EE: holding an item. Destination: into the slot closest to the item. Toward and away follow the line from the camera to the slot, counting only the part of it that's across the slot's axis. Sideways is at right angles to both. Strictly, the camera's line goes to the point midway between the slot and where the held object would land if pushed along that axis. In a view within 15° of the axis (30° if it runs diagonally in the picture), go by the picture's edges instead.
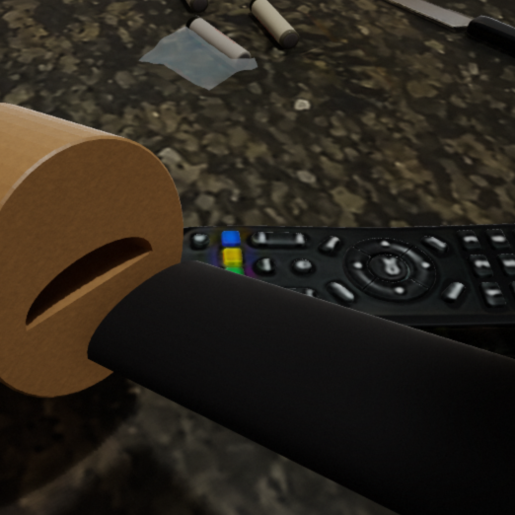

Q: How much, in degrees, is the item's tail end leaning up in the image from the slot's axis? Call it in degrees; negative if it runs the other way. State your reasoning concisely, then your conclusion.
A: Leading end at (147, 296)
50 mm back along its center line: (348, 371)
If it were straight, that would be at (343, 393)
The difference has a component of 22.5 px up in the image
At about 5.69 px/mm, that's 22.5 / 5.69 = 4.0 mm
Its tail end leans asin(4.0 / 50) = 5° that way, so its leading end points down in the image
Final answer: 5

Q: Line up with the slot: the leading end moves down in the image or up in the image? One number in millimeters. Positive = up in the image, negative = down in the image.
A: -0.7

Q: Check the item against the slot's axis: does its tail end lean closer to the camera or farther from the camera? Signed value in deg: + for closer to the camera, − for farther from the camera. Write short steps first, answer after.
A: If it were straight, the item would be seen about 50° from end-on
It's seen about 49° from end-on
Its tail end leans 50 - 49 = 1° closer to the camera, so its leading end points farther from the camera
Final answer: 1

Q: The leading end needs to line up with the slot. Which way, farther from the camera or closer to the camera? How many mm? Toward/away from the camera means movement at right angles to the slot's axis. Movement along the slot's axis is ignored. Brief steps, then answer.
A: Leading end at (147, 296), slot at (89, 271)
Gap along the axis ≈ 17.9 mm
Pushed straight in, it lands at (95, 271)
Its miss has a component of 4.4 px farther from the camera
Scale that way ≈ 2.97 px/mm
Offset = 4.4 / 2.97 = 1.5 mm
Final answer: Closer, 1.5 mm

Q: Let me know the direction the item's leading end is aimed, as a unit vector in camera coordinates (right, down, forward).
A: [-0.70, -0.21, 0.69]

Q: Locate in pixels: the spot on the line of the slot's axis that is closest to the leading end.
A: (142, 298)
